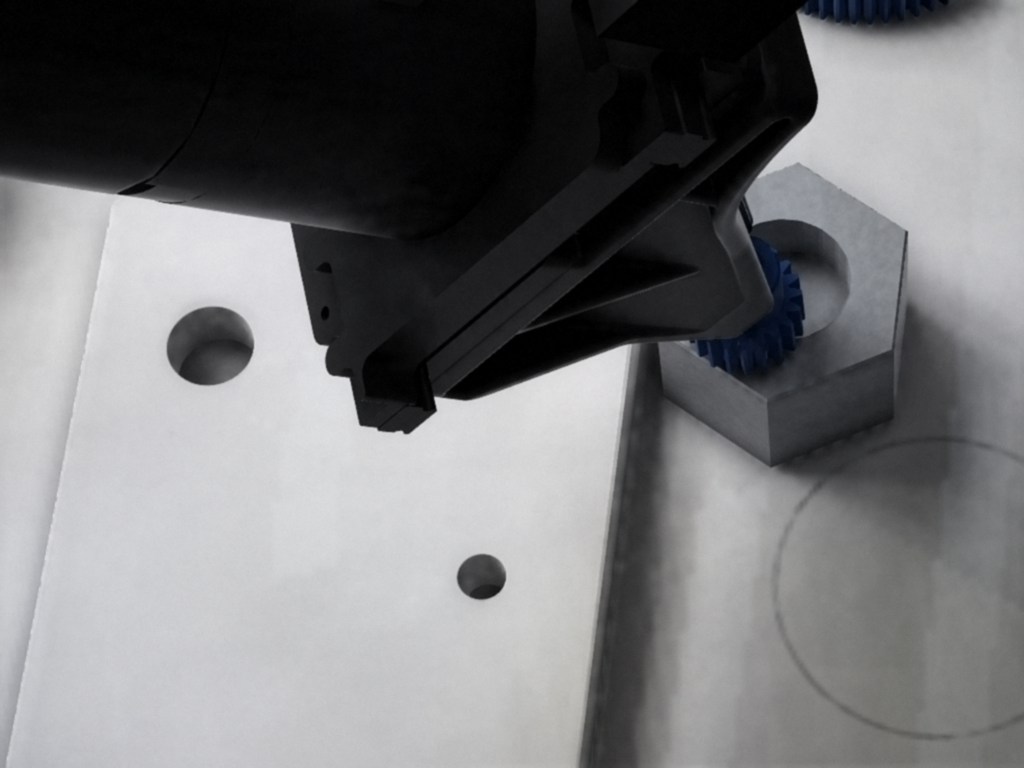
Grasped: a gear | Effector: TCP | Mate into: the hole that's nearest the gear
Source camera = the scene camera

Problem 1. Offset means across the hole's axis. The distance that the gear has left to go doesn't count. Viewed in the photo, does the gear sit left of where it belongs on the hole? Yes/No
Yes
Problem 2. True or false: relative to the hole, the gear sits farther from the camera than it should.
False
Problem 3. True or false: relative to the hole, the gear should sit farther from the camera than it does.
True
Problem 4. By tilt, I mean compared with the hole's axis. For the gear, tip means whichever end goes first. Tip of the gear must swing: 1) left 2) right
1
